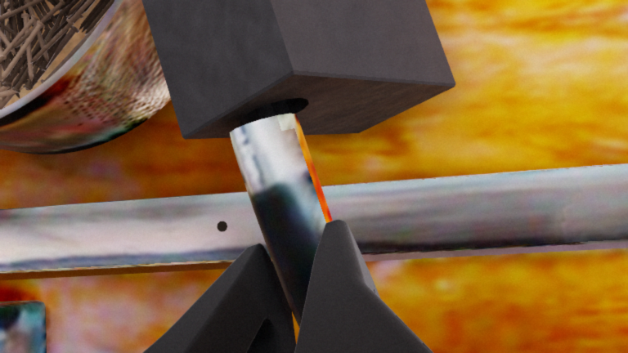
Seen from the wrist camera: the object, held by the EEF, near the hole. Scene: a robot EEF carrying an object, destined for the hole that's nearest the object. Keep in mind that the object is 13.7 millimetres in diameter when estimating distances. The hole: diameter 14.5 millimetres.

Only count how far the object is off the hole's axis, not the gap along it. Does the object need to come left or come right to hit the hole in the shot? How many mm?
Right, 2.7 mm
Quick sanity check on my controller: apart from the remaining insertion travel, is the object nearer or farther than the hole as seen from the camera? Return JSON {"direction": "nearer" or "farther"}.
{"direction": "nearer"}
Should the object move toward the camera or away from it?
away
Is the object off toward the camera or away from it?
toward
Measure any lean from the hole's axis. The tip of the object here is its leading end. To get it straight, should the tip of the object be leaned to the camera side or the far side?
Lean it 5.4° to the far side.
